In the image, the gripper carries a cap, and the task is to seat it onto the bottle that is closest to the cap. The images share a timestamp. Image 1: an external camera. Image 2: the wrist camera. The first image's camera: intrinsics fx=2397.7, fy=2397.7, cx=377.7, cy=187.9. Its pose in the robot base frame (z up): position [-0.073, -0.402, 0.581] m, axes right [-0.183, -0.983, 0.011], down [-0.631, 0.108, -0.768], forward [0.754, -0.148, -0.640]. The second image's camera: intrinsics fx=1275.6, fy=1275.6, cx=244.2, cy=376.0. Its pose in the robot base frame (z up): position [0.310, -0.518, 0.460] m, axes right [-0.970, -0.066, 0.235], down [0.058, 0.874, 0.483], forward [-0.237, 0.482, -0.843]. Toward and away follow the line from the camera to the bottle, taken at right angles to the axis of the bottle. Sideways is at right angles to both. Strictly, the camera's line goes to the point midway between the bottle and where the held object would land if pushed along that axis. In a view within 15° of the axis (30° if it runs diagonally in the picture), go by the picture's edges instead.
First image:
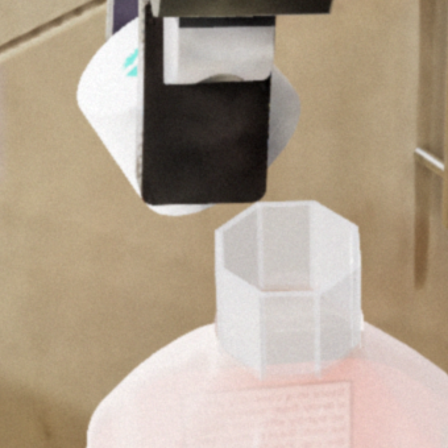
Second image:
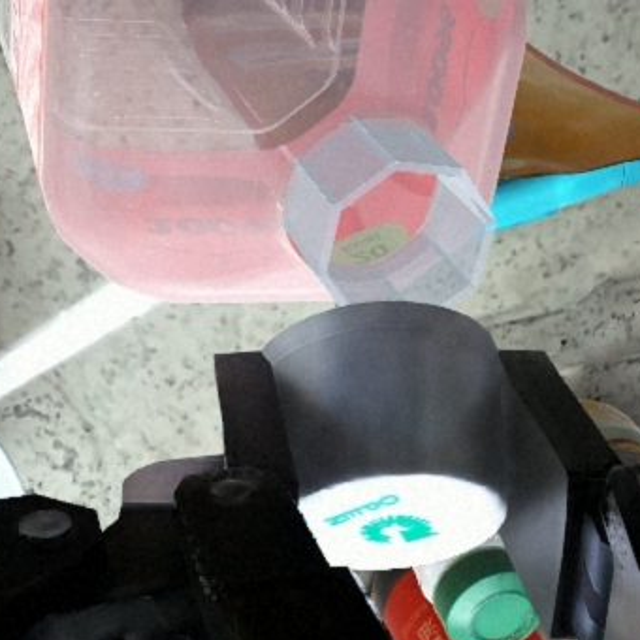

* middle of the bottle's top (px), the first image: [287, 247]
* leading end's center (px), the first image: [222, 148]
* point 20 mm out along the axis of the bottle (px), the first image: [285, 159]
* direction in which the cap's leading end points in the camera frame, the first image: [0.51, 0.69, 0.52]
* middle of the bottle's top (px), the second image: [406, 248]
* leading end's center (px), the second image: [374, 367]
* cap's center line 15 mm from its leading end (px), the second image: [384, 467]
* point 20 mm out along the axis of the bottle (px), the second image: [459, 310]
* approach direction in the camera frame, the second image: [-0.24, -0.48, 0.84]
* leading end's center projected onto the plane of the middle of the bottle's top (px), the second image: [337, 313]
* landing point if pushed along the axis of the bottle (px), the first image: [224, 219]
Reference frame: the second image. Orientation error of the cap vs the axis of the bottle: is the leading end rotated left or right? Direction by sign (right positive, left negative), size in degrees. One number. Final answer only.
25
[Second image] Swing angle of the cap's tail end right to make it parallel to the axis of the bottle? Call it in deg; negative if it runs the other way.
25
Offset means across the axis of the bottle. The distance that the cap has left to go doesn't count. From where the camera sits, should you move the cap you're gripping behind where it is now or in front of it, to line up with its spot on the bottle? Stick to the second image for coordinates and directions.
In front
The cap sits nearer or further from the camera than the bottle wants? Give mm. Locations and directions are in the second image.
Further, 1.6 mm.
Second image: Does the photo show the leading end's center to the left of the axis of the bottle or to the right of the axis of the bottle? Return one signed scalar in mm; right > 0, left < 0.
-13.5
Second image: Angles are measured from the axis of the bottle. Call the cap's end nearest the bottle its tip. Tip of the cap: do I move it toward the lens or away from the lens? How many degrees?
Away from the lens, 19°
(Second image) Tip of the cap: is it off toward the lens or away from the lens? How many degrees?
Toward the lens, 19°
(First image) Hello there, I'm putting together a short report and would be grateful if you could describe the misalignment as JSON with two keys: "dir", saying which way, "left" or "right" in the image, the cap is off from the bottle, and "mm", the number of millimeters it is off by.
{"dir": "left", "mm": 10.9}
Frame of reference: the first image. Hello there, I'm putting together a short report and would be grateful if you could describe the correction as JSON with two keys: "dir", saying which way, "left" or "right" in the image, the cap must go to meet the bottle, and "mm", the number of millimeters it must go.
{"dir": "right", "mm": 10.9}
